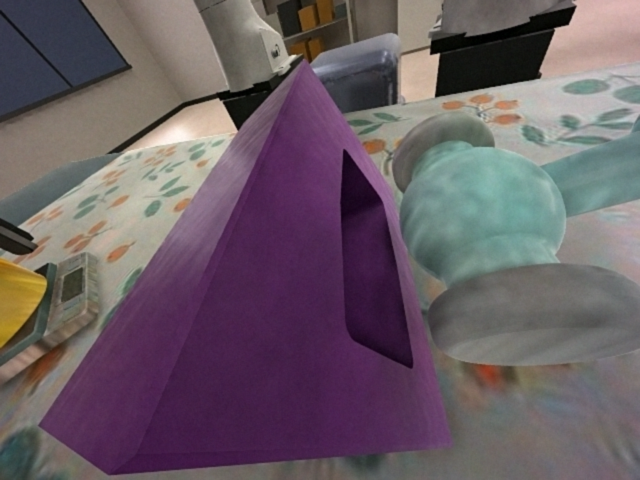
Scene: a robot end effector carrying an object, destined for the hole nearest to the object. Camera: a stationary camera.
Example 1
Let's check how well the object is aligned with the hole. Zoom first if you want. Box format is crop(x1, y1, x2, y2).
crop(270, 110, 640, 480)
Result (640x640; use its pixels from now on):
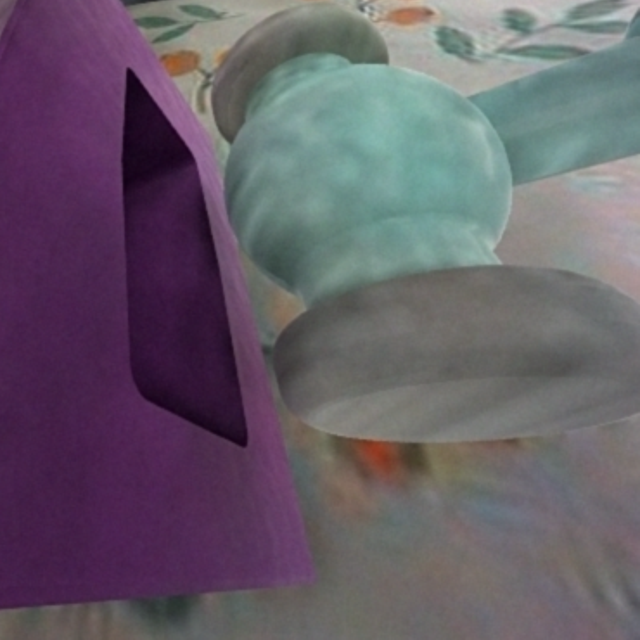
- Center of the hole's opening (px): (177, 222)
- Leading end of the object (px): (230, 222)
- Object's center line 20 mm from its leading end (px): (349, 185)
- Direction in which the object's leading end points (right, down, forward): [-0.83, 0.31, 0.46]
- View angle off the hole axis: 72°
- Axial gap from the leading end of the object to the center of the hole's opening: 8.2 mm
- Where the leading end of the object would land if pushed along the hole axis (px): (191, 236)

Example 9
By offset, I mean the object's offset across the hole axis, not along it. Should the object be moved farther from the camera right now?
No

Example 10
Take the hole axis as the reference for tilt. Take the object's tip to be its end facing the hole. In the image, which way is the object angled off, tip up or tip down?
Tip up

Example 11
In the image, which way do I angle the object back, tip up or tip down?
Tip down

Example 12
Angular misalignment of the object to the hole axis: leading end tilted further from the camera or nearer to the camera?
Nearer
